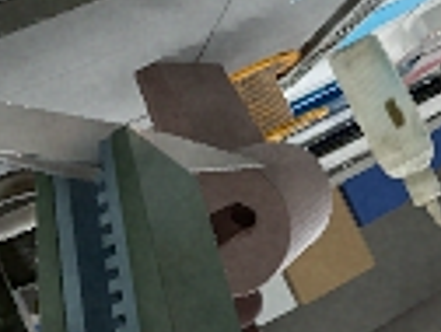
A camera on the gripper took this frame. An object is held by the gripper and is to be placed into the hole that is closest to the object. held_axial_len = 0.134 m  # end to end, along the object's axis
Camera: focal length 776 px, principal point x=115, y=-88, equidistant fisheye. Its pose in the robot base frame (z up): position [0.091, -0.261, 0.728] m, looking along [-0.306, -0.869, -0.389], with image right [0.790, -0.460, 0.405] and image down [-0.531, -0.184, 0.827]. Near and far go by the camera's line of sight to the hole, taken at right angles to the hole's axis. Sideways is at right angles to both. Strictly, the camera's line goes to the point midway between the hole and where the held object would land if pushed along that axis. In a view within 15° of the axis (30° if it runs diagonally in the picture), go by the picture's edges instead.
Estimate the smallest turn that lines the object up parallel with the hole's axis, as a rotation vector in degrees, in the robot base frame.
[10, 0, 5]
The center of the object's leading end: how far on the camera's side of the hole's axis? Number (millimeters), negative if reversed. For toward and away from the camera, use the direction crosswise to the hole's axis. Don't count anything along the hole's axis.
+11
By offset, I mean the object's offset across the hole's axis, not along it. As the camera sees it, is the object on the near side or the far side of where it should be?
the near side
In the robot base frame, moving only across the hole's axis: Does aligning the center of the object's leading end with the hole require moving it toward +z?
yes
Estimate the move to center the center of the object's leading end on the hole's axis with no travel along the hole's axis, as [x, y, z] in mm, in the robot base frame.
[-11.2, 0.0, 11.4]
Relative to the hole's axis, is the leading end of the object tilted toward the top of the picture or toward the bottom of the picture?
down
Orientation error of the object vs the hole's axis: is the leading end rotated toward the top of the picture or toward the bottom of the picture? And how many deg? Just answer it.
down, 10 degrees
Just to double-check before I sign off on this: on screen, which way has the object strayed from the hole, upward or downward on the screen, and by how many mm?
Upward, 11 mm
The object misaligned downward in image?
No
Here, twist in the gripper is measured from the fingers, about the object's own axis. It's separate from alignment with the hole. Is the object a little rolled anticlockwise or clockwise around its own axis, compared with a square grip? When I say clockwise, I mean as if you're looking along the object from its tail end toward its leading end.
clockwise
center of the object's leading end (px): x=231, y=176
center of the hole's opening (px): x=219, y=229
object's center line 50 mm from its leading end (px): x=152, y=162
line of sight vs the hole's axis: 23 degrees
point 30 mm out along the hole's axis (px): x=176, y=252
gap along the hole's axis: 4 mm
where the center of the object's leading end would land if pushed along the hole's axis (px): x=236, y=174
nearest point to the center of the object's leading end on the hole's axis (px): x=214, y=232
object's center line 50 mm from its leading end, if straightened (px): x=151, y=207
